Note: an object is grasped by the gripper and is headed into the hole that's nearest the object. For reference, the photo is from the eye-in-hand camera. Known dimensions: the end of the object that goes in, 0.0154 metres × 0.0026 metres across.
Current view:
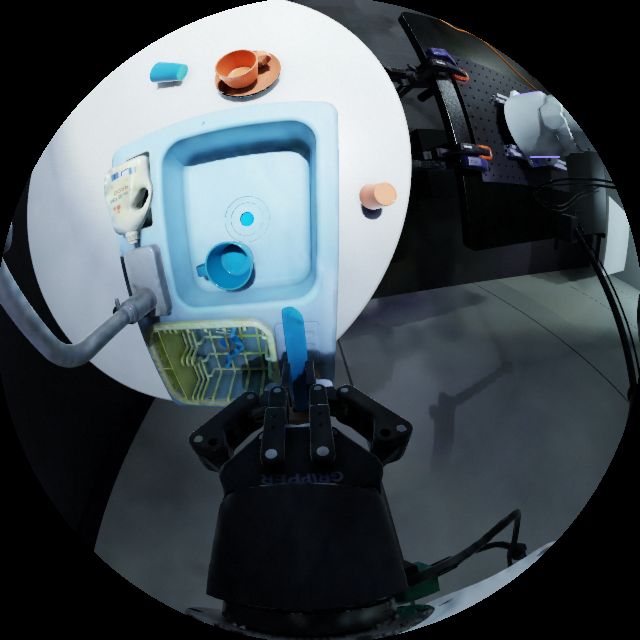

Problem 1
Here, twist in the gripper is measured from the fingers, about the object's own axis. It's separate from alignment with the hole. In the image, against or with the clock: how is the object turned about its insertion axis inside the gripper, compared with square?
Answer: against the clock
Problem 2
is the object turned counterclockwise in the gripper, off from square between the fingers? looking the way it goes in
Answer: yes
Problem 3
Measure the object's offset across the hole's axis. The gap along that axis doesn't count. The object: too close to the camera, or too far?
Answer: Too close
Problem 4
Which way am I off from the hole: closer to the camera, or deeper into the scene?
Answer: Closer to the camera.
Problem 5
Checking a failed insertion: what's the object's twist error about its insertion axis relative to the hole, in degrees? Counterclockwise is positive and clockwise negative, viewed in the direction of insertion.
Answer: 19°
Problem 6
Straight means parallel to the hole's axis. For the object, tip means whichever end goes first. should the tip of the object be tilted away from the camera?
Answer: yes
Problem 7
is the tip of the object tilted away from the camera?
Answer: no
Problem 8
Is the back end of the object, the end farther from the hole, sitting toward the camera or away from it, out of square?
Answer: Away from it
